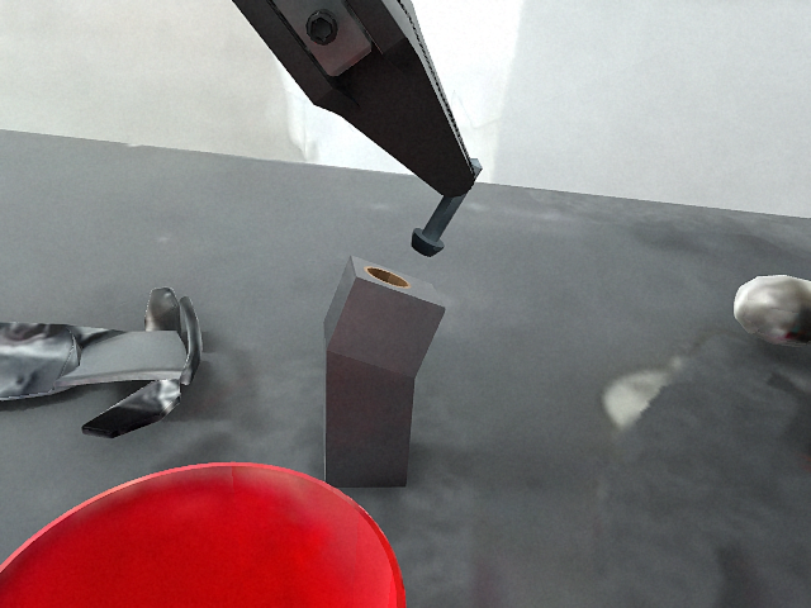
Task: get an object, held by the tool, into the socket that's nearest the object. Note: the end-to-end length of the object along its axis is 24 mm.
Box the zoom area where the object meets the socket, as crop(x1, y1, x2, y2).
crop(240, 50, 510, 320)
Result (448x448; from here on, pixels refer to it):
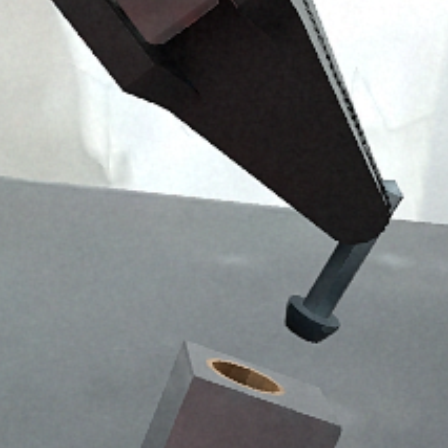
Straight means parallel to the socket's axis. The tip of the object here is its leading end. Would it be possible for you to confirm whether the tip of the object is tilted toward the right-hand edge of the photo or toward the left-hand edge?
It is tilted toward the left-hand edge.
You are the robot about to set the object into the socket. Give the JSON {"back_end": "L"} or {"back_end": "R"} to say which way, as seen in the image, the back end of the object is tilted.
{"back_end": "R"}
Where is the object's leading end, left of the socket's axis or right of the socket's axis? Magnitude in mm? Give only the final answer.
Right, 4.5 mm
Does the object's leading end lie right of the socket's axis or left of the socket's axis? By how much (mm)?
Right, 4.5 mm
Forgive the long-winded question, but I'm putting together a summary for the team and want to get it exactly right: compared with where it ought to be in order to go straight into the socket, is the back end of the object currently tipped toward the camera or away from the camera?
Toward
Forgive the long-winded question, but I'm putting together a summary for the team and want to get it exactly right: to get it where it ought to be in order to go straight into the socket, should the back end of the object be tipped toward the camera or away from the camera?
Away
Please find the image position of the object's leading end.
(300, 334)
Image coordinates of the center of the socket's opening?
(246, 376)
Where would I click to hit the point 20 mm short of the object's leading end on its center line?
(379, 205)
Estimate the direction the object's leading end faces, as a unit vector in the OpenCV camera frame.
[-0.48, 0.78, 0.40]
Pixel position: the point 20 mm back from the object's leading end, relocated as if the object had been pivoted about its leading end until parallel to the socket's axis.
(361, 192)
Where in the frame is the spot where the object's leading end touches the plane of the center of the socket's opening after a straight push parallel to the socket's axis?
(276, 391)
